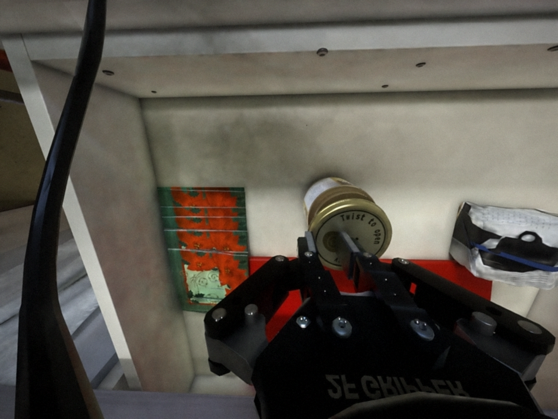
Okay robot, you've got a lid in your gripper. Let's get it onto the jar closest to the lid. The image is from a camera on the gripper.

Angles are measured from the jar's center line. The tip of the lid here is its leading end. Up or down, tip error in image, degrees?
Up 9.3°

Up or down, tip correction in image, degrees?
Down 9.3°

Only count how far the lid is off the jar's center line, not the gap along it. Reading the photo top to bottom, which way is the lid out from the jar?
Toward the bottom

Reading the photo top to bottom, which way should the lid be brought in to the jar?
Toward the top

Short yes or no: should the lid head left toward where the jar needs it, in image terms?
No
